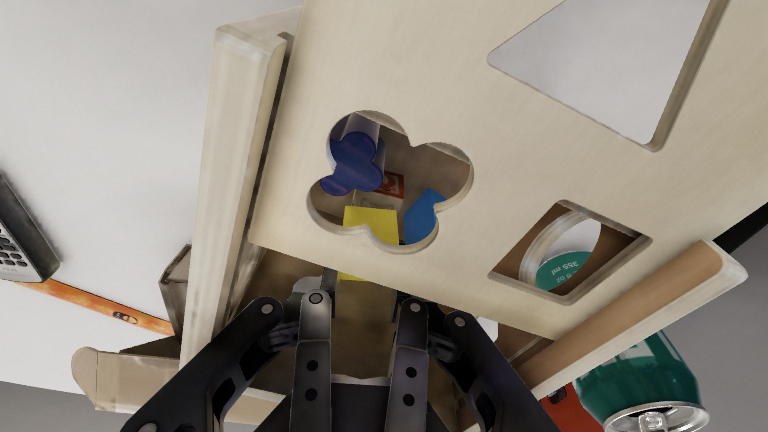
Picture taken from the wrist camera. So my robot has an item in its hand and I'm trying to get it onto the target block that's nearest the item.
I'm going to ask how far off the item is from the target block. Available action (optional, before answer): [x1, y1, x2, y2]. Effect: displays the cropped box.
[300, 160, 420, 280]
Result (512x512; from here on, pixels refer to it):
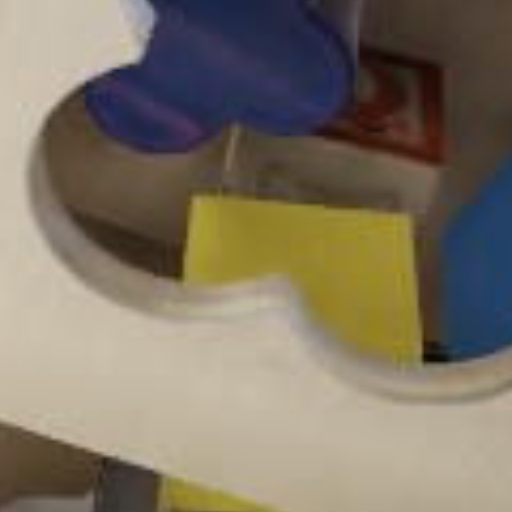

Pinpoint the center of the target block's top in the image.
(319, 225)

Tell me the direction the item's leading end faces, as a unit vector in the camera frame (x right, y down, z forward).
[-0.02, -0.64, 0.77]

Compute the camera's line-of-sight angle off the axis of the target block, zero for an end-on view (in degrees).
36

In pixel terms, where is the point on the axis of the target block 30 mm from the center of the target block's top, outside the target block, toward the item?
(305, 362)

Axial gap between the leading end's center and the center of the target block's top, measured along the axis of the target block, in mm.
9.6 mm

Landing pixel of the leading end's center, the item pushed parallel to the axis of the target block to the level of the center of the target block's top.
(295, 244)

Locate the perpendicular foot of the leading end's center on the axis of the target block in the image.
(315, 265)

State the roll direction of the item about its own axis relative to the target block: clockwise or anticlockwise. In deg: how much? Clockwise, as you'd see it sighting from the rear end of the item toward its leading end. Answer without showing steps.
7° anticlockwise

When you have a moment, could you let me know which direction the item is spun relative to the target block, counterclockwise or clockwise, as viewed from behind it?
Counterclockwise

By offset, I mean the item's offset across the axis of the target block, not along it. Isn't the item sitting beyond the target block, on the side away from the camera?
Yes

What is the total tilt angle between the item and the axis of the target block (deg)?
4
